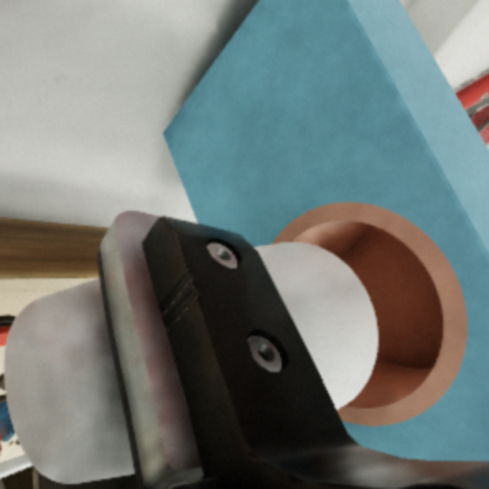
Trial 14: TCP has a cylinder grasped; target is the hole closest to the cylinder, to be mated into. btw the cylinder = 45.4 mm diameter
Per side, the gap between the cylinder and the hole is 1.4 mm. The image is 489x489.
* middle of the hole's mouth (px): [339, 315]
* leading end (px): [294, 327]
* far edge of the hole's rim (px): [272, 336]
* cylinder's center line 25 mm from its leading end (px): [229, 343]
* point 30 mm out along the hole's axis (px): [263, 340]
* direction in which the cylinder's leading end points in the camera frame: [0.74, -0.08, 0.67]
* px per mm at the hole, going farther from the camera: 3.4
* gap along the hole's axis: 6 mm
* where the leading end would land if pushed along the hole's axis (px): [307, 323]
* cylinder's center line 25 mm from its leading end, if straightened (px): [227, 348]
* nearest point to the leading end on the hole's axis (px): [326, 319]
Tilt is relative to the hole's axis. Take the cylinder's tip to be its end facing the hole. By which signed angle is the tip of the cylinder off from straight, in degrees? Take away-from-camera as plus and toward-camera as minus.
+2.7°
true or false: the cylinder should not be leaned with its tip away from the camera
true
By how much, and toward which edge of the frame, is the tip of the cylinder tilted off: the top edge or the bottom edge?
2.0° toward the bottom edge
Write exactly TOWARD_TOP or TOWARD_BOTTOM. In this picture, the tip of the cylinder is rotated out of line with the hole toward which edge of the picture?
TOWARD_BOTTOM
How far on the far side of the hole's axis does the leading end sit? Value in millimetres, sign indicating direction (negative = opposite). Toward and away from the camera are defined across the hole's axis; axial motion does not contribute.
10
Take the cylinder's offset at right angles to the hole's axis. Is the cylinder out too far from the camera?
Yes
